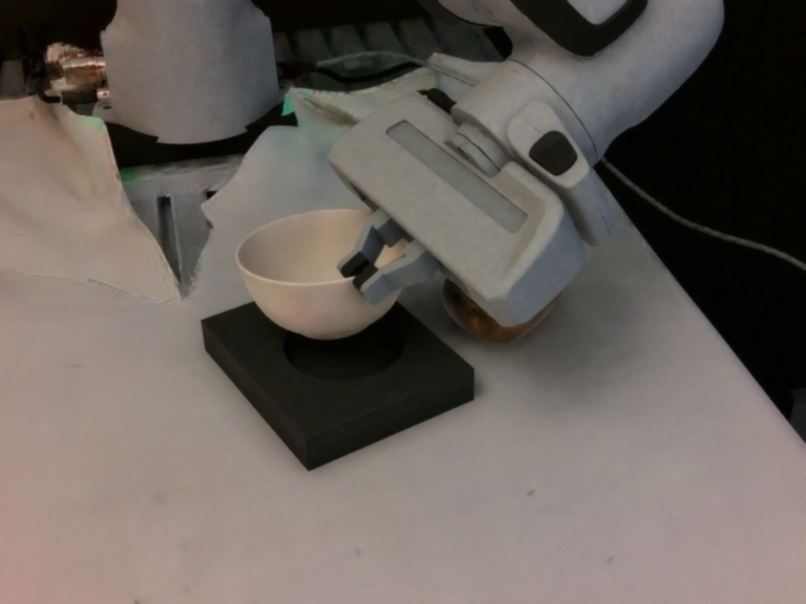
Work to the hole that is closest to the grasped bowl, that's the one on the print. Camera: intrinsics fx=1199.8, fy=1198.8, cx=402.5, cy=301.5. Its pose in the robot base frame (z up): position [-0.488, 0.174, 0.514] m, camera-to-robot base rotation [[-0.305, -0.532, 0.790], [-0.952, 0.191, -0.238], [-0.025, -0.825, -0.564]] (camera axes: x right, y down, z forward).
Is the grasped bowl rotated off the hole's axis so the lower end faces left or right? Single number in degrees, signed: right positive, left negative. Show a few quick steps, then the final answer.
Lower end at (333, 320)
50 mm back along its center line: (325, 255)
If it were straight, that would be at (329, 259)
The difference has a component of 3.7 px left
At about 1.5 px/mm, that's 3.7 / 1.5 = 2.5 mm
Its upper end leans asin(2.5 / 50) = 3° that way, so its lower end points right
Final answer: 3
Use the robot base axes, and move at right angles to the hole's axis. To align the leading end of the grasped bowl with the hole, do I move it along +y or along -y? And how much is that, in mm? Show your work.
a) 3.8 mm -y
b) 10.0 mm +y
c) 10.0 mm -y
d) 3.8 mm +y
Move right ≈ 6.6 mm, along [-0.22, -0.97, 0.00]
Move farther from the camera ≈ -11.7 mm, along [0.97, -0.22, 0.00]
y: 6.6 × -0.97 + -11.7 × -0.22 = -3.8 mm
Final answer: a
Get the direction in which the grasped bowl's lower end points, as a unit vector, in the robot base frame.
[-0.13, -0.02, -0.99]
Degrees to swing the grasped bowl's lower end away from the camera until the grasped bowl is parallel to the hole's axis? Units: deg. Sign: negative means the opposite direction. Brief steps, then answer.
If it were straight, the grasped bowl would be seen about 55° from end-on
It's seen about 62° from end-on
Its upper end leans 62 - 55 = 7° farther from the camera, so its lower end points closer to the camera
Final answer: 7
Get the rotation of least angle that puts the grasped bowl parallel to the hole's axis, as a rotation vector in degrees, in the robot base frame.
[1, -8, 0]
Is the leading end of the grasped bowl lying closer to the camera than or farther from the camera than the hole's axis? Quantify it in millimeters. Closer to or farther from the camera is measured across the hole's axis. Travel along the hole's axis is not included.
farther, 11.7 mm
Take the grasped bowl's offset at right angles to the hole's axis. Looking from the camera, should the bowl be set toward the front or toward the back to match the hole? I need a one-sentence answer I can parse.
It should be set toward the front.
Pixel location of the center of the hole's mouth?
(344, 342)
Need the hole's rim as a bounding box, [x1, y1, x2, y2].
[283, 307, 405, 380]
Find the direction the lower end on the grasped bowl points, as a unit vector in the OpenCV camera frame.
[0.08, 0.88, 0.46]
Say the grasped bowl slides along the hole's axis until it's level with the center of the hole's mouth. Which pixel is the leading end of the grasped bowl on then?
(334, 333)
